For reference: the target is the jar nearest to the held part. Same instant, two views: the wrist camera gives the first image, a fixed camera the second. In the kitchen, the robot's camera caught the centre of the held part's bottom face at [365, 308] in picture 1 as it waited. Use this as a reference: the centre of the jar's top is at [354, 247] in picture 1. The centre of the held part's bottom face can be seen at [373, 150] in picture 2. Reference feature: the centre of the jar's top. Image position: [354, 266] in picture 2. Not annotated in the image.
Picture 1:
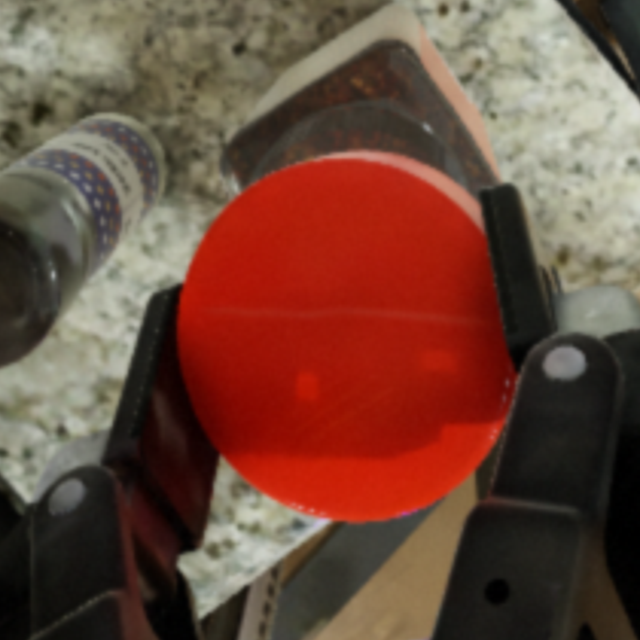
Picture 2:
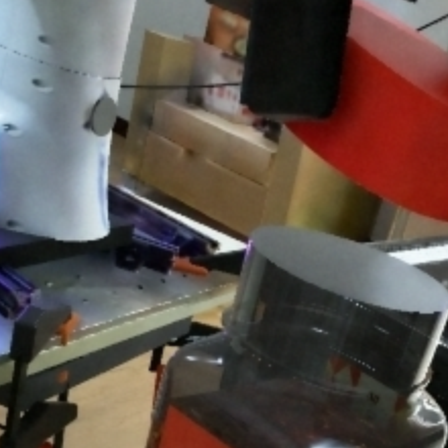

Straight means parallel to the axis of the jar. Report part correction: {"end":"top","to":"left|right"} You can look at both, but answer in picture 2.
{"end":"top","to":"left"}
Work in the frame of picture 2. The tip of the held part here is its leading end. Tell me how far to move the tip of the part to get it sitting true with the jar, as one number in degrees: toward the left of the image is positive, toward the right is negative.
-13°
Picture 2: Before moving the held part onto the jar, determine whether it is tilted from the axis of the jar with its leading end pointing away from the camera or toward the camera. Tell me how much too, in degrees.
away, 9°
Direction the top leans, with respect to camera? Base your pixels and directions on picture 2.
Toward the camera.
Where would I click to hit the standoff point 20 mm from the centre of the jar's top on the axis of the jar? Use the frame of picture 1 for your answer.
[348, 287]
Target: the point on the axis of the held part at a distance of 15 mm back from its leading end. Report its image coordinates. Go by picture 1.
[347, 326]
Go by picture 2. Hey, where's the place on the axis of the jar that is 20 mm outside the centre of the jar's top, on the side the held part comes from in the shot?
[380, 184]
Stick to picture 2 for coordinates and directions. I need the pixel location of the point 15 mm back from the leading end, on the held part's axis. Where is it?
[407, 90]
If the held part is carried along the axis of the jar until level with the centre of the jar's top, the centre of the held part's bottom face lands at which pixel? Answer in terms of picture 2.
[339, 261]
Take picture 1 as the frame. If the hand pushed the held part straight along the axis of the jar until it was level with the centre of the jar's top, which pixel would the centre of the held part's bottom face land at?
[372, 253]
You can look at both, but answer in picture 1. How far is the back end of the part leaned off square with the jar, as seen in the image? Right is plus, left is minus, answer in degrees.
-10°
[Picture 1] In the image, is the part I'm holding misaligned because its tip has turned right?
Yes
